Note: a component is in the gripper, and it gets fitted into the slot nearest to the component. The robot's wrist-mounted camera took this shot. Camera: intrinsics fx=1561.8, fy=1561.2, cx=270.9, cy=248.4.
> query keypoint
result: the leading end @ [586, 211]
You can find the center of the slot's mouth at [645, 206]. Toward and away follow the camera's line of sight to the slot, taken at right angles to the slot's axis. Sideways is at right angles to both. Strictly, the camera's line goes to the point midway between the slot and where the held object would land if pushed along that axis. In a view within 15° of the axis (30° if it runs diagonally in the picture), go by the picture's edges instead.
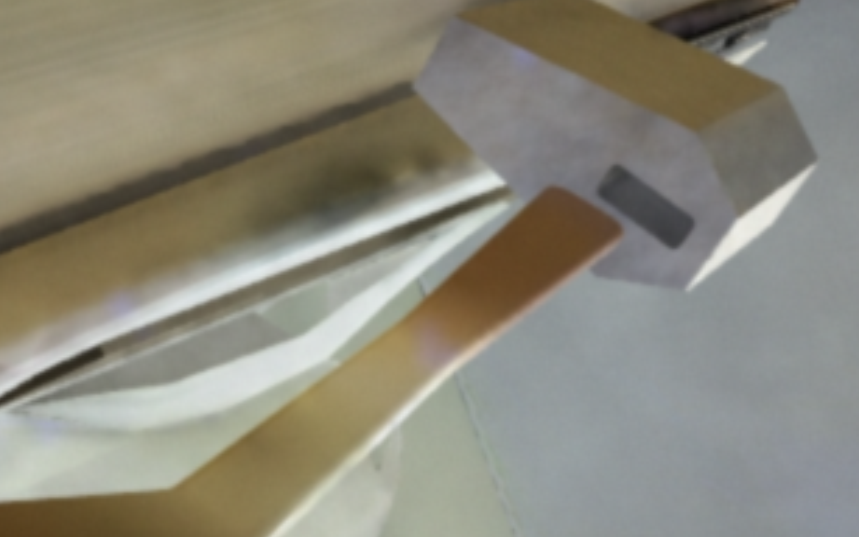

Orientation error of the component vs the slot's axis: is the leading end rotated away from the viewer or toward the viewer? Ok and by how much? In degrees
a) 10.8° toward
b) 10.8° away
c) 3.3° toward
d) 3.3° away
d
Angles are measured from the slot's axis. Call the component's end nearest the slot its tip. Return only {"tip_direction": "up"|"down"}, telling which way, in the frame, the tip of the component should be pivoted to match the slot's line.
{"tip_direction": "down"}
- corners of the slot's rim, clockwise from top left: [614, 161], [698, 221], [676, 252], [593, 192]
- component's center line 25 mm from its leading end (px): [529, 260]
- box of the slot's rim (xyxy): [593, 161, 698, 252]
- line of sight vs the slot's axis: 21.4°
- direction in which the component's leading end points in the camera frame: [0.44, -0.25, 0.86]
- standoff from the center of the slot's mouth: 18.4 mm
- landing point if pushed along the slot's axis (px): [633, 186]
